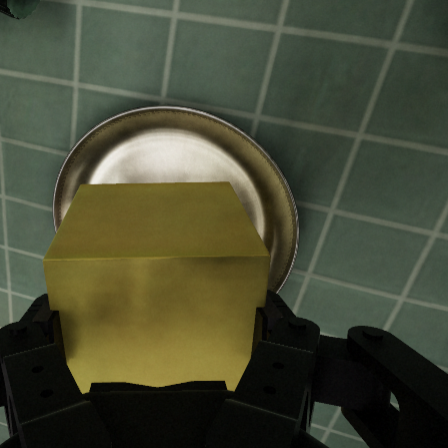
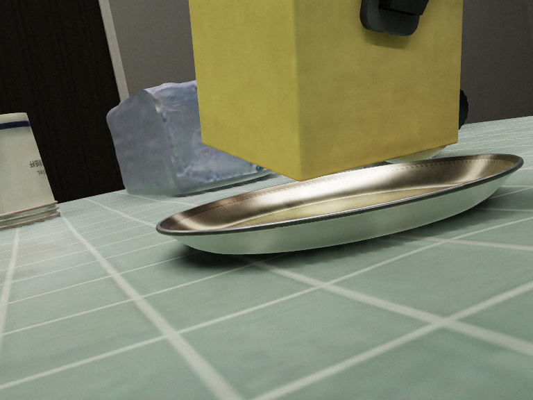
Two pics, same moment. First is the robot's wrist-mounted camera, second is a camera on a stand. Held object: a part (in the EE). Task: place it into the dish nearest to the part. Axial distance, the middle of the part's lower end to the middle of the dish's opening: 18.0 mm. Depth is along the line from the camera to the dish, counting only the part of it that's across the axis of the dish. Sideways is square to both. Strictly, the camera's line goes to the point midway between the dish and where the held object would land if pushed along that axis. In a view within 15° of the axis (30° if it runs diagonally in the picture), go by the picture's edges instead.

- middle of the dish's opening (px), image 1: (165, 233)
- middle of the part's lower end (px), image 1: (155, 247)
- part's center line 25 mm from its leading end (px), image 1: (155, 275)
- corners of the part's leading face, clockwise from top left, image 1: (79, 182), (229, 180), (220, 303), (91, 305)
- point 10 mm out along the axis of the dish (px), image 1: (161, 242)
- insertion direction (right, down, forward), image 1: [0.25, -0.40, 0.88]
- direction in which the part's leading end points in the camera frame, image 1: [-0.01, -0.41, 0.91]
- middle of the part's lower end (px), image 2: (323, 143)
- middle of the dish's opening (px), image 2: (332, 189)
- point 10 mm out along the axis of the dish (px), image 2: (327, 164)
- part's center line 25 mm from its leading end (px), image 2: (321, 79)
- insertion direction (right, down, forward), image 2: [0.19, 0.98, 0.11]
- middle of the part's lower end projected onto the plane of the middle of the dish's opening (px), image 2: (332, 189)
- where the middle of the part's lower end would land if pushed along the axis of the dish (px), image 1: (163, 232)
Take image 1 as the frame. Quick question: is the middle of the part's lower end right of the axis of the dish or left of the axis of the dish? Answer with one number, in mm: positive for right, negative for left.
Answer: -1.4
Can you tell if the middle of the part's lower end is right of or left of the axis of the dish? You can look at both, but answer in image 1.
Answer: left
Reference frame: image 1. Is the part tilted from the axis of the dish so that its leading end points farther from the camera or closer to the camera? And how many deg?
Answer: 6.0° farther
